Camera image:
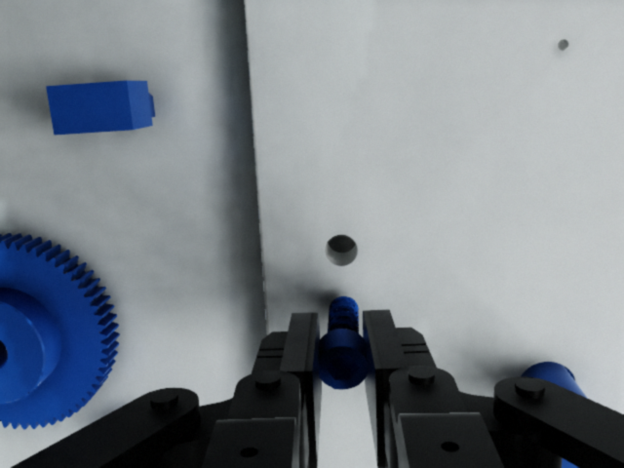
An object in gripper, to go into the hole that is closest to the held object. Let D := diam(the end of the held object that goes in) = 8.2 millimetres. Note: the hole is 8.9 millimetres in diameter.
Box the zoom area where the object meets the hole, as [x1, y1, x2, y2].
[240, 180, 460, 400]
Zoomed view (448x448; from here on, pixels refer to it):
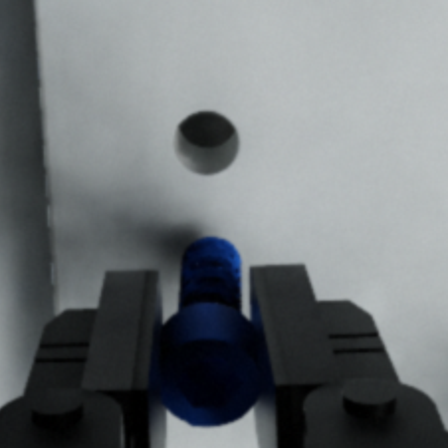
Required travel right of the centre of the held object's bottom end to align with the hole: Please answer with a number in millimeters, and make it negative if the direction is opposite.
-1.6
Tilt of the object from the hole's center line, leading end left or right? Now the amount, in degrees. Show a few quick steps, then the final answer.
Leading end at (211, 261)
20 mm back along its center line: (209, 344)
If it were straight, that would be at (208, 319)
The difference has a component of 1.6 px right
At about 8.08 px/mm, that's 1.6 / 8.08 = 0.2 mm
Its rear end leans asin(0.2 / 20) = 1° that way, so its leading end points left
=> Left, 1°
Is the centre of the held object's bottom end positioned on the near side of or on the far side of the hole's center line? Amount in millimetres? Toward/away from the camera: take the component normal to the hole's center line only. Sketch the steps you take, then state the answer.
Leading end at (211, 261), hole at (205, 143)
Gap along the axis ≈ 3.7 mm
Pushed straight in, it lands at (211, 252)
Its miss has a component of 108.7 px to the far side
Scale that way ≈ 6.82 px/mm
Offset = 108.7 / 6.82 = 15.9 mm
=> Far side, 15.9 mm
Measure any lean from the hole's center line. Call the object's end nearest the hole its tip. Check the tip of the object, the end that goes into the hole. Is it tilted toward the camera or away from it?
Toward the camera
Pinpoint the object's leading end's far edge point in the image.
(209, 287)
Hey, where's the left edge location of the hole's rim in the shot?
(173, 141)
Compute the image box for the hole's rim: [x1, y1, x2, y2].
[173, 111, 238, 174]
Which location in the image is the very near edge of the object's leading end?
(212, 235)
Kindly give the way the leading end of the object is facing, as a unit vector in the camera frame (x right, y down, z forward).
[0.06, -0.40, 0.91]
